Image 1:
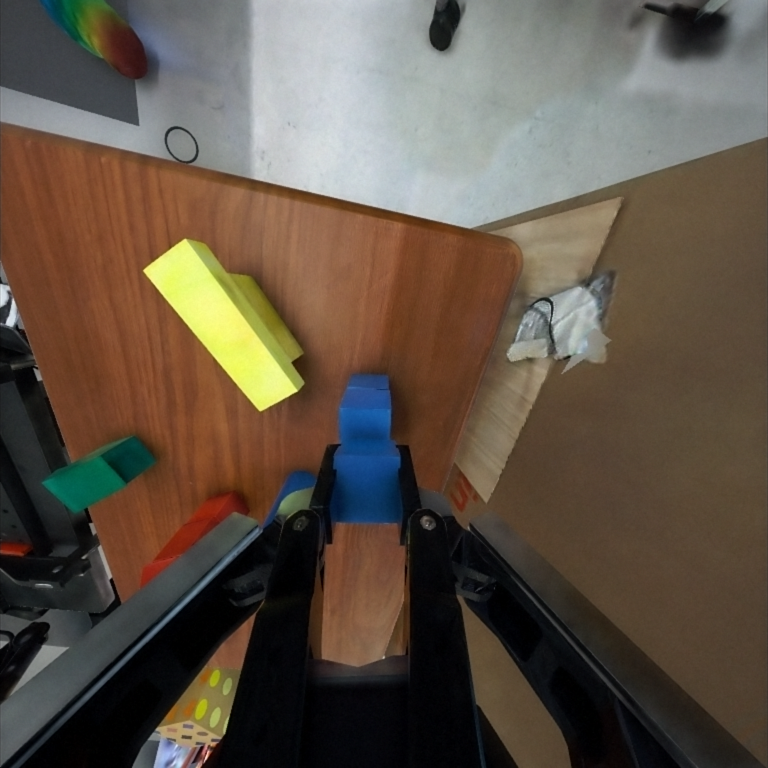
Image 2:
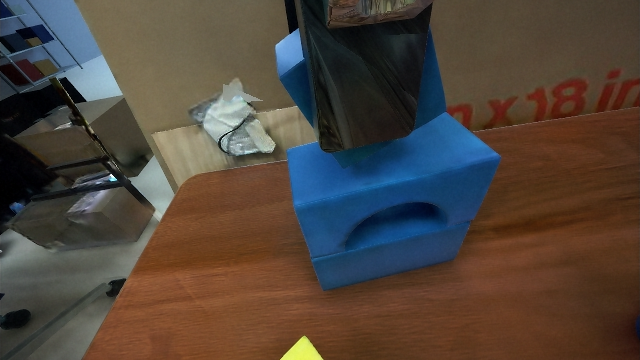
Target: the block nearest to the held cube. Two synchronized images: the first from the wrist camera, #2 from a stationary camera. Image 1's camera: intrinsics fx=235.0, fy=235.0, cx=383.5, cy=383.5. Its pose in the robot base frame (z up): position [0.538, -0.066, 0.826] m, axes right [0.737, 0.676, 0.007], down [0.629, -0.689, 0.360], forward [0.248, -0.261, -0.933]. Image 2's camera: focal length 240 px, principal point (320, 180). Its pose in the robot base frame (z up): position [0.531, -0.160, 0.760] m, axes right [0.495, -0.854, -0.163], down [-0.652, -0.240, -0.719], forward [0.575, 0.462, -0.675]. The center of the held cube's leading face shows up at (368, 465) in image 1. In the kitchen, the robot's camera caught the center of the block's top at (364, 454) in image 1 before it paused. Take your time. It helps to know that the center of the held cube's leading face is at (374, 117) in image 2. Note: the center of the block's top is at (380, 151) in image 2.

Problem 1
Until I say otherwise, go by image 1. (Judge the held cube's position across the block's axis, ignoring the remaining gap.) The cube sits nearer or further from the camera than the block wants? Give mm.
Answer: Nearer, 0.9 mm.
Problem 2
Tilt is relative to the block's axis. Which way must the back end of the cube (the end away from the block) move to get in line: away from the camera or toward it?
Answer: Away from the camera
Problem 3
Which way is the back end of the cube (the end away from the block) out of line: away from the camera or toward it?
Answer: Toward it
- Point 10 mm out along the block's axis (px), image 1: (363, 465)
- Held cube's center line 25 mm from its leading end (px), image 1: (367, 485)
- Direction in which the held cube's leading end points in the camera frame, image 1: [-0.04, 0.00, 1.00]
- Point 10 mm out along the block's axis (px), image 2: (380, 124)
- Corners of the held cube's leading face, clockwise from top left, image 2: (323, 121), (399, 74), (450, 111), (343, 171)
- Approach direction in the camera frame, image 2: [0.16, 0.72, 0.68]
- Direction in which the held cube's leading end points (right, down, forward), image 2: [0.50, 0.60, 0.62]
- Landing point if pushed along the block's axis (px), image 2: (374, 146)
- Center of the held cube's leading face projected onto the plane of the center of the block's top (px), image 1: (369, 453)
